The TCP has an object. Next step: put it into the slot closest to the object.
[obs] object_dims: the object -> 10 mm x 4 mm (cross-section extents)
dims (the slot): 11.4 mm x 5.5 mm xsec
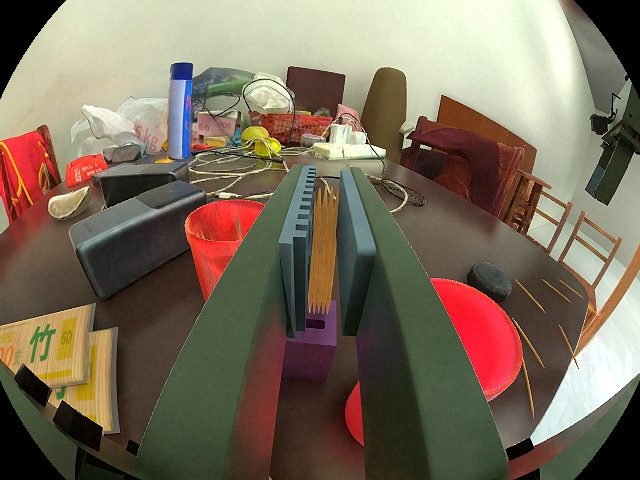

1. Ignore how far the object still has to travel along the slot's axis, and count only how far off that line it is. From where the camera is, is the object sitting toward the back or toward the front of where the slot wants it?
back
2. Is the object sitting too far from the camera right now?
Yes
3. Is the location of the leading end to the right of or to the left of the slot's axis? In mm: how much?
right, 2 mm
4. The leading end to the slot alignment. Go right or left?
left
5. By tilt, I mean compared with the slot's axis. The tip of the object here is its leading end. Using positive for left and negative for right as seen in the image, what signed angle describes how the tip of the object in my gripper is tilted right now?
-3.9°
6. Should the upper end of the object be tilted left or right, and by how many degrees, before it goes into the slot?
Right, 3.9 degrees
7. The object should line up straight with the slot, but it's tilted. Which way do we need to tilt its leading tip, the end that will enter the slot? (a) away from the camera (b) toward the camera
b
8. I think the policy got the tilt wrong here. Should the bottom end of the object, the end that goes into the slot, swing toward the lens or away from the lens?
toward
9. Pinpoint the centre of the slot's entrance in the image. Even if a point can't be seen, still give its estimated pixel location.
[313, 323]
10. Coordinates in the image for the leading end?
[318, 312]
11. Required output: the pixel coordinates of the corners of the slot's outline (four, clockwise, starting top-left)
[301, 318], [325, 320], [325, 329], [300, 326]
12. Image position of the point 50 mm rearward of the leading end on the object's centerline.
[324, 216]
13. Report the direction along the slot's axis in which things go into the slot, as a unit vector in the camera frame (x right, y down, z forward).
[-0.12, 0.85, 0.52]
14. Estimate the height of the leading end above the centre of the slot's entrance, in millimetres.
3 mm
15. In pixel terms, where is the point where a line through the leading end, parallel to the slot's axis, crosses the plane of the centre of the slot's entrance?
[317, 317]
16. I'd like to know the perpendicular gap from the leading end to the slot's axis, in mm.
5 mm
